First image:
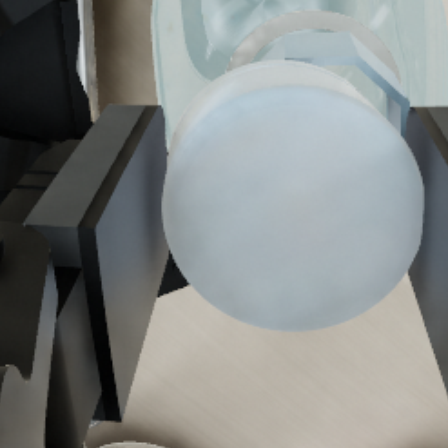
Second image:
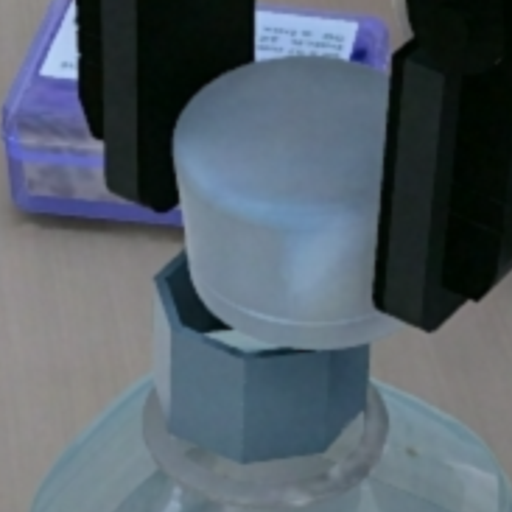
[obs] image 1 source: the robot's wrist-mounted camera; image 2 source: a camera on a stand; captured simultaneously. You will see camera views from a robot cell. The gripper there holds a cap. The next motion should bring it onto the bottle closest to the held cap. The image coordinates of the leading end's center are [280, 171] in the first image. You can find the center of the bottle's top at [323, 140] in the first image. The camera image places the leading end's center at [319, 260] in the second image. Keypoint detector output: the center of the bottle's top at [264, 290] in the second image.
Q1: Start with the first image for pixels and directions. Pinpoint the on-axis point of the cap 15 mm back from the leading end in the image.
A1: [280, 206]
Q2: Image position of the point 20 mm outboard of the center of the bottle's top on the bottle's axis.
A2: [331, 196]
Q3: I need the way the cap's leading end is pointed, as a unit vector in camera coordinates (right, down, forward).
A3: [-0.03, -0.15, 0.99]
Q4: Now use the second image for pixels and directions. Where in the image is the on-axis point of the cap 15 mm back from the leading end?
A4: [317, 167]
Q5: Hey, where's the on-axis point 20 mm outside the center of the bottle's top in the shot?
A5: [269, 159]
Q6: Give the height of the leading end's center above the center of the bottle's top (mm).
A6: 6.1
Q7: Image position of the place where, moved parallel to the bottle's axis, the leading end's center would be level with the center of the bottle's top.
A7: [317, 299]
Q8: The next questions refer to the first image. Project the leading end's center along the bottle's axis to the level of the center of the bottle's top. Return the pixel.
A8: [280, 155]
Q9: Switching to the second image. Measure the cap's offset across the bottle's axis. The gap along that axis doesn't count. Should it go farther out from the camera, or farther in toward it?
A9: Farther out from the camera, 1.5 mm.
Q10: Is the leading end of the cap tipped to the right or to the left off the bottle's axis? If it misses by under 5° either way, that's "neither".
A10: neither
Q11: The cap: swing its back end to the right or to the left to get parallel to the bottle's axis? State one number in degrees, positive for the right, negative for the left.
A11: 3
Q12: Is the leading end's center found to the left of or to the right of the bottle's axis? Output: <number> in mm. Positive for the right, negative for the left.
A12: 6.7
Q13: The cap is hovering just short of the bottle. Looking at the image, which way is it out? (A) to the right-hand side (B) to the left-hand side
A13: A
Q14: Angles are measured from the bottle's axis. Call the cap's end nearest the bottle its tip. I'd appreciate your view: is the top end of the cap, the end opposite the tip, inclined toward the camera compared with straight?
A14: Yes
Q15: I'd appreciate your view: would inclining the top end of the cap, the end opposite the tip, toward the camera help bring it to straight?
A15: No
